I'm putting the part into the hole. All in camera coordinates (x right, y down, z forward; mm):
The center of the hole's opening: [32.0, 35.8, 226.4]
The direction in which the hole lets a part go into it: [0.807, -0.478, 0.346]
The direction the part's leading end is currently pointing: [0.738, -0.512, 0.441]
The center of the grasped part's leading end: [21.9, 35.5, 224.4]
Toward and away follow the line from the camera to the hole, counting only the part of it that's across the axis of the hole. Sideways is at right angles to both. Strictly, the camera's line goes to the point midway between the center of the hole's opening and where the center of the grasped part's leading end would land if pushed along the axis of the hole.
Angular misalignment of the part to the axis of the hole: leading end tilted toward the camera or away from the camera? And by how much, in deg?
away, 5°
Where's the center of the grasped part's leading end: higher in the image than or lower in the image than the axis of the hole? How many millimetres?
higher, 5 mm
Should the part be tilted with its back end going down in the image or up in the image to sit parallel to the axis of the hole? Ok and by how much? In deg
up, 5°
